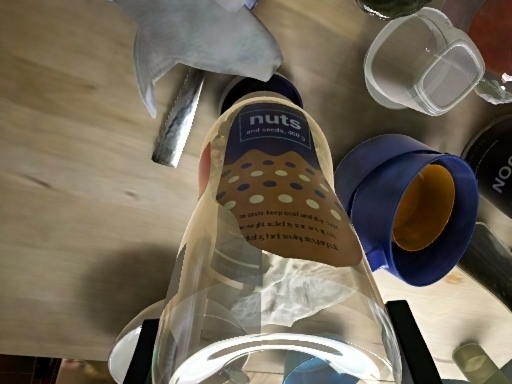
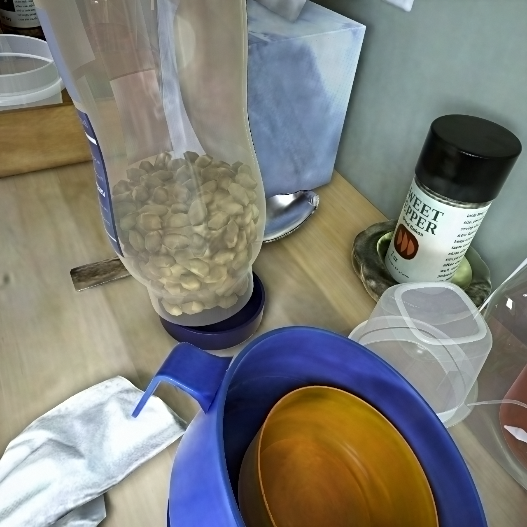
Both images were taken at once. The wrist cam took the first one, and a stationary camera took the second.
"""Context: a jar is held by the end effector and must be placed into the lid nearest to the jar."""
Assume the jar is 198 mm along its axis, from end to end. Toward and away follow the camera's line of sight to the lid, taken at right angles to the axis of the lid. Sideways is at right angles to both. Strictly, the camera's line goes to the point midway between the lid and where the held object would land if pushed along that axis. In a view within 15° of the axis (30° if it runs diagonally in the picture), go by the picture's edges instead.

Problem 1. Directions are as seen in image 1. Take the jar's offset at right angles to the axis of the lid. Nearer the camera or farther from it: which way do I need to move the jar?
Nearer the camera.
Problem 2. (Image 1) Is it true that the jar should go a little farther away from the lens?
No
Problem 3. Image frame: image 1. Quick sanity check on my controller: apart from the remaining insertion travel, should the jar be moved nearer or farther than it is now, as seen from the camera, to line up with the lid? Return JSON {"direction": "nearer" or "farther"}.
{"direction": "nearer"}
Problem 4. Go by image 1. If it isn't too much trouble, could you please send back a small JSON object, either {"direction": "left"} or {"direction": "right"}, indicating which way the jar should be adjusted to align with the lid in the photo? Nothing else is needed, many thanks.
{"direction": "right"}
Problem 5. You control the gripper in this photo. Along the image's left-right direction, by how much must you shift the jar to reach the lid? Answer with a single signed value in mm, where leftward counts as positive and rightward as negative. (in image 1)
-4.6 mm
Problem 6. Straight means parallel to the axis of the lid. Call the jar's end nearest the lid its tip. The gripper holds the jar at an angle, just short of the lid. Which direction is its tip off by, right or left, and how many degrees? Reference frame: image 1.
Right, 10 degrees
